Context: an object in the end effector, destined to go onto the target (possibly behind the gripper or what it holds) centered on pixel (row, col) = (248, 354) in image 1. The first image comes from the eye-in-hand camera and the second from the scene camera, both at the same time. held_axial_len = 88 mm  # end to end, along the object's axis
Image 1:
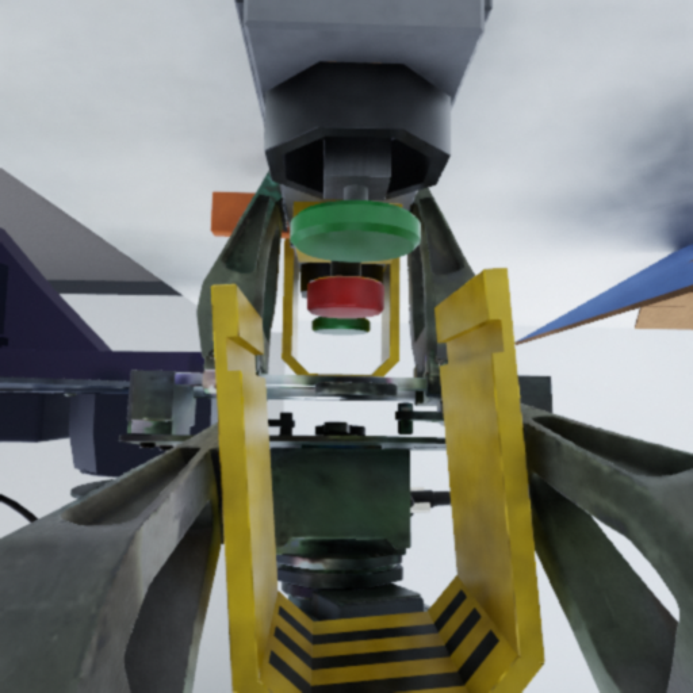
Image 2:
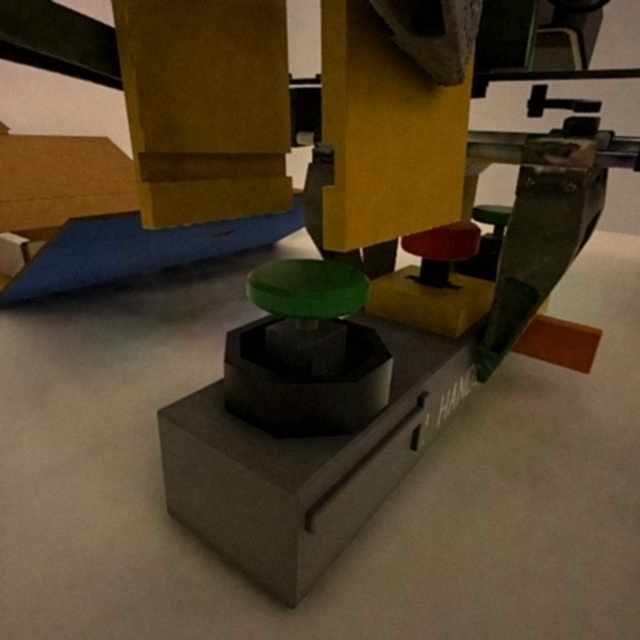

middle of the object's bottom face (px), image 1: (353, 297)
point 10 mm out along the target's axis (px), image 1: (354, 287)
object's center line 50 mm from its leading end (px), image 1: (369, 509)
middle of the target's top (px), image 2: (309, 273)
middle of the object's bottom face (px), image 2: (304, 224)
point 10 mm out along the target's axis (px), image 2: (310, 234)
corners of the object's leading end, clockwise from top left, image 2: (142, 228), (282, 210), (460, 220), (346, 252)
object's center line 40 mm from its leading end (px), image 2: (299, 34)
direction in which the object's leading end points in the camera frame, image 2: [0.02, 0.95, 0.32]
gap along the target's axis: 13 mm
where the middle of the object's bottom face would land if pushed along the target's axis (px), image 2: (302, 275)
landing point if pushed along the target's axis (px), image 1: (354, 244)
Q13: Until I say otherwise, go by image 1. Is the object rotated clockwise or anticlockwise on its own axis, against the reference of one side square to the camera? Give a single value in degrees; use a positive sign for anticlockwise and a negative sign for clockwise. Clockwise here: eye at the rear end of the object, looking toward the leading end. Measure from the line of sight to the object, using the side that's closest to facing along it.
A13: -4
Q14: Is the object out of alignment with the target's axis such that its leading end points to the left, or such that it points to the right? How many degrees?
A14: left, 5 degrees
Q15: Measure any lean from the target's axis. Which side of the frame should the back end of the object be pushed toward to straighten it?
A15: Left
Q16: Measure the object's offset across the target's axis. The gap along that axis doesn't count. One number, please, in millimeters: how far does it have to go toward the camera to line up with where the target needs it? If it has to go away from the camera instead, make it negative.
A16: -3 mm
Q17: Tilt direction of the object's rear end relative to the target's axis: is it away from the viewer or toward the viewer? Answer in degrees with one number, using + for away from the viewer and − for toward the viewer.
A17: 1
